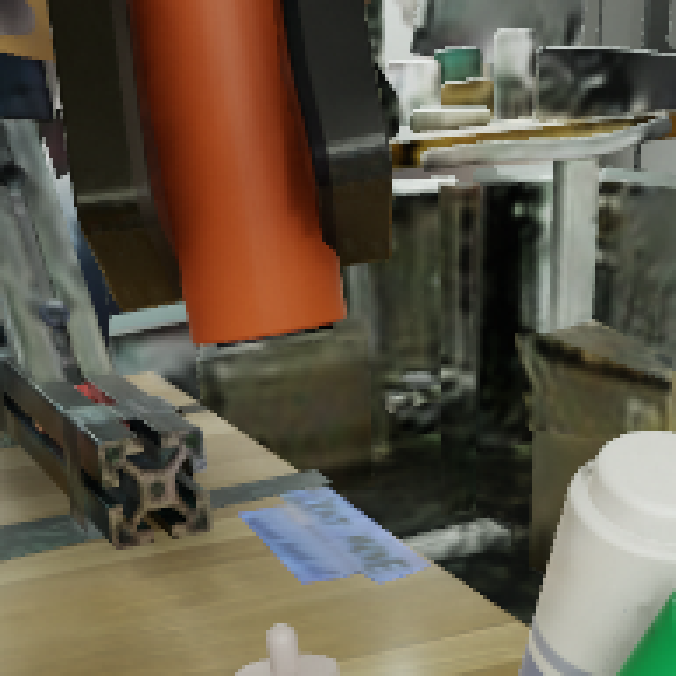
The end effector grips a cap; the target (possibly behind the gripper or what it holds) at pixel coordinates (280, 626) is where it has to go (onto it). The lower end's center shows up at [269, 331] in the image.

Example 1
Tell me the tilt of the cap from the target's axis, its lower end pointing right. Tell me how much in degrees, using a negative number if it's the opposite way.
+5
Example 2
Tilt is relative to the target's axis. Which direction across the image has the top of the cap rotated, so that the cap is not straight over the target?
Left
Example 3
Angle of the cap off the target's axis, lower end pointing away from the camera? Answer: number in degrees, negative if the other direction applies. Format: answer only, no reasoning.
-7
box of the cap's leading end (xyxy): [192, 317, 346, 345]
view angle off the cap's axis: 87 deg
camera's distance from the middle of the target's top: 14.6 cm
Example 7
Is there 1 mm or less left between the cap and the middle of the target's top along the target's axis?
no
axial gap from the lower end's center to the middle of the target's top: 31.1 mm
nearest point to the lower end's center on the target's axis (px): [257, 336]
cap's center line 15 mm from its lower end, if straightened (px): [256, 164]
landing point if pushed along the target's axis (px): [290, 618]
